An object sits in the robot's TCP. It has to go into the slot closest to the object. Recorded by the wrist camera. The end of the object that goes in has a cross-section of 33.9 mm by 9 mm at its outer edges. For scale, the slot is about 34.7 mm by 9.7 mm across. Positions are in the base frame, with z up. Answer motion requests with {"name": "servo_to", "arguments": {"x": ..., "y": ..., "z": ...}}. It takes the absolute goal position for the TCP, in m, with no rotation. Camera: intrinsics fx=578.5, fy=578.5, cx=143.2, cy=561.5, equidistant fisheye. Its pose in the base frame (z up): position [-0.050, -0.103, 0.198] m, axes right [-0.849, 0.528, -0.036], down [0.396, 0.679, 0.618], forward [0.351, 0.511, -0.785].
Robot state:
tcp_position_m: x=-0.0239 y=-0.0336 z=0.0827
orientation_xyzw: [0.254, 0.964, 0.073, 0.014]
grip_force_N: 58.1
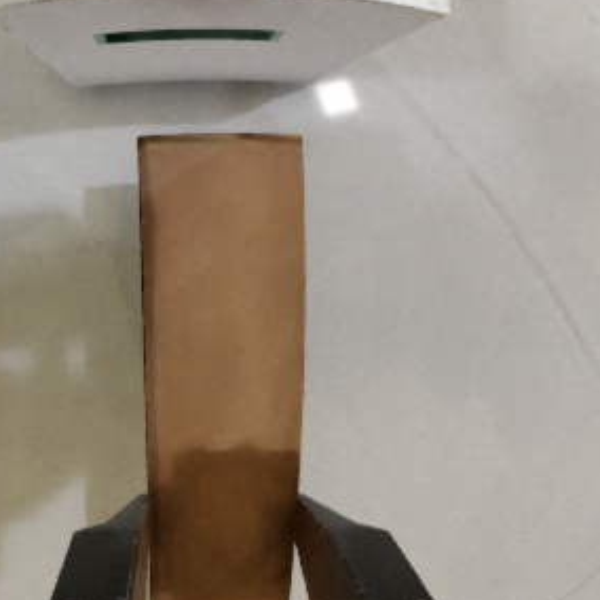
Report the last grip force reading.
58.1 N
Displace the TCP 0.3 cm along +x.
{"name": "servo_to", "arguments": {"x": -0.0209, "y": -0.0336, "z": 0.0827}}
